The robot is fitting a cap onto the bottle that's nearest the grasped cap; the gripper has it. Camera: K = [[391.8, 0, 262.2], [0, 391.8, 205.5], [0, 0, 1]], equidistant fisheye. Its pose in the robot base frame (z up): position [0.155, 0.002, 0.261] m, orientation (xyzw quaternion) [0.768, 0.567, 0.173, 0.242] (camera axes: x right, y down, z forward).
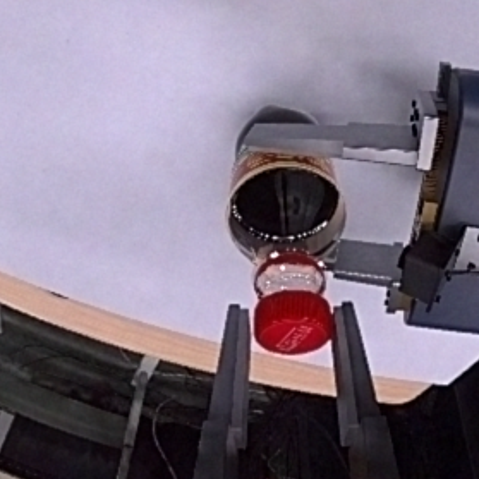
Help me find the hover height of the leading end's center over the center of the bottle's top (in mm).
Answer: 3.5

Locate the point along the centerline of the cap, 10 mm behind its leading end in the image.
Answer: (293, 333)

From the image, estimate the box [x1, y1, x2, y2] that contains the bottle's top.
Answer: [259, 286, 322, 326]

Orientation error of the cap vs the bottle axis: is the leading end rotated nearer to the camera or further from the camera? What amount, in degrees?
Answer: 6° nearer

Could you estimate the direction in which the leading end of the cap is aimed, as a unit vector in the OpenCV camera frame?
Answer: [0.02, -0.65, 0.76]

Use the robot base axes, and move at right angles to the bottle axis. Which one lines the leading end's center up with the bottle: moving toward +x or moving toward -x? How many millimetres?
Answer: 1.8 mm +x

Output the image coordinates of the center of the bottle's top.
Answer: (291, 307)

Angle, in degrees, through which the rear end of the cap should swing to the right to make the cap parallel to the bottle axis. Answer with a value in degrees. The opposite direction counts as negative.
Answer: 1

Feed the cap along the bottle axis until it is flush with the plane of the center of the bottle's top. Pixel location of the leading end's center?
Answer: (292, 304)

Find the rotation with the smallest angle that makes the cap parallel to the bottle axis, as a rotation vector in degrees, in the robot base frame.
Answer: [-2, -5, 0]

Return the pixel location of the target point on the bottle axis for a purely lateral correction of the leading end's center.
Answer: (291, 314)

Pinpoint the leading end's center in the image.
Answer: (292, 311)

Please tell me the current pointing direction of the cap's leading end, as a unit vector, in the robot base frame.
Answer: [-0.09, 0.04, -0.99]

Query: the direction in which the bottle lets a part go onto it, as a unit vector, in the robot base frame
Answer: [0.00, 0.00, -1.00]

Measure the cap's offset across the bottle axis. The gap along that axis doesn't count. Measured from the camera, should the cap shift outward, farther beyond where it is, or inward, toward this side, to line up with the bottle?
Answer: Outward

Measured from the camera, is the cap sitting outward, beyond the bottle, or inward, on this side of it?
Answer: Inward
